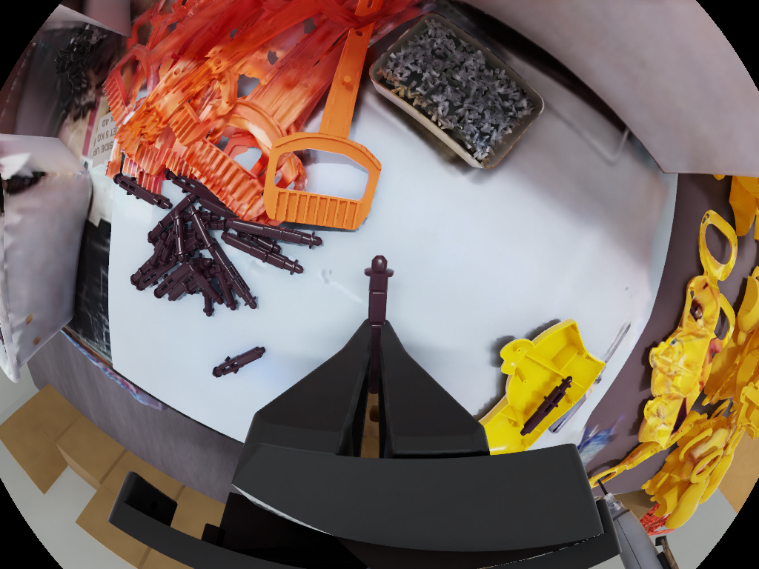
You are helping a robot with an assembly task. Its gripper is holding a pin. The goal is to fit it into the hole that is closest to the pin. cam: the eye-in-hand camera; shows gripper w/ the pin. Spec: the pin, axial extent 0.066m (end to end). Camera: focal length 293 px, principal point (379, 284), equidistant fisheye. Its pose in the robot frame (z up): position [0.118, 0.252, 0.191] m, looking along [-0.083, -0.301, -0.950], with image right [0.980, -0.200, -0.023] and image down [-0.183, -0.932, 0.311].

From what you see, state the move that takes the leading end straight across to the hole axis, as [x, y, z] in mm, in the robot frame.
[4.4, -1.6, -0.1]
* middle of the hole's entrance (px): (379, 413)
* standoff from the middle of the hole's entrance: 15 mm
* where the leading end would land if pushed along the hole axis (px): (370, 412)
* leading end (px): (373, 391)
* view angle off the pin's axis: 50°
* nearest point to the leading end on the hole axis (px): (383, 392)

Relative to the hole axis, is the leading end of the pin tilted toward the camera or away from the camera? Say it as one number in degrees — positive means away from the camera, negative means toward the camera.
1

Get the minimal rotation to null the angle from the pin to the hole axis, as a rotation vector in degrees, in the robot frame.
[-1, 0, -6]

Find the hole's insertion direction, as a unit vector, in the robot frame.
[-0.34, -0.94, 0.00]

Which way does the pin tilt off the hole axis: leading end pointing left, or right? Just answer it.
right

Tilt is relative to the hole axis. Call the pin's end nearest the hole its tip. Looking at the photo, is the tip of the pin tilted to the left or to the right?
To the right.
